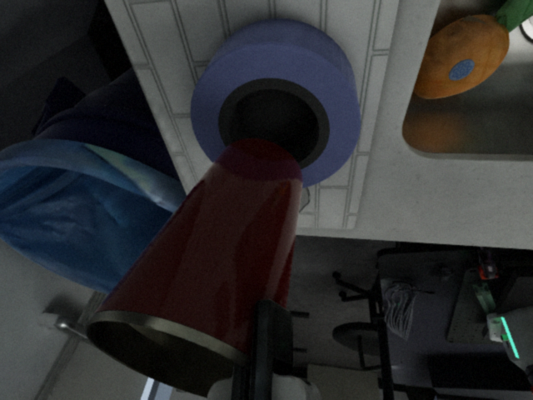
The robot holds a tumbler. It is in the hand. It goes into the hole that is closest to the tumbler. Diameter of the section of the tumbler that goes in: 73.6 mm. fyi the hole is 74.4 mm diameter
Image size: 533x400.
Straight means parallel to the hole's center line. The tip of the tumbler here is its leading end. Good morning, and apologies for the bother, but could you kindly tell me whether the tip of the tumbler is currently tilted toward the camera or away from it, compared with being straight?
Away
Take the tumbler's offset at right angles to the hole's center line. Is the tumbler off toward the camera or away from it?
away
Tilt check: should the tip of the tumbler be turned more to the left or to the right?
left
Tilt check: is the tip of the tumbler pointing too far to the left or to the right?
right
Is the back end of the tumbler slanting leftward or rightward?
It slants leftward.
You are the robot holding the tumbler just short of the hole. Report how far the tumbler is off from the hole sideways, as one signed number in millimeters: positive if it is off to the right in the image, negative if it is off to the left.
-3 mm
